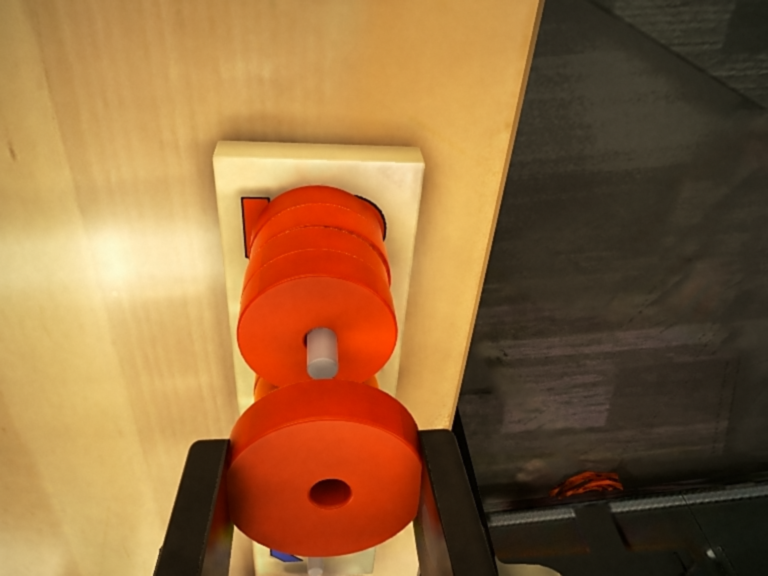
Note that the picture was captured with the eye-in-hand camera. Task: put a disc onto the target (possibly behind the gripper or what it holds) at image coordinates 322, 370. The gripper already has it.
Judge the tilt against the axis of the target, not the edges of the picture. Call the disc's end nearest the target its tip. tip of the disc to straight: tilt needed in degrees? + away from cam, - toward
-6°

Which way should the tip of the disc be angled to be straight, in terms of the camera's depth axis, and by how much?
Toward the camera, 6°

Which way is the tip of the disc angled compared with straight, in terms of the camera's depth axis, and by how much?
Away from the camera, 6°

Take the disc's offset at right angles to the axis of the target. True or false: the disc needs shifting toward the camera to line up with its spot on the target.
True

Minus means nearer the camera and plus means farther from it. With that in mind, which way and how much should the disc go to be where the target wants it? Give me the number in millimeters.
-2.1 mm

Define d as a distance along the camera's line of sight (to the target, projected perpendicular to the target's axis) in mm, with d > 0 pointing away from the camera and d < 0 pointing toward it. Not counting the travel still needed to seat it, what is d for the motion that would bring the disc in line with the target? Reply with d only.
-2.1
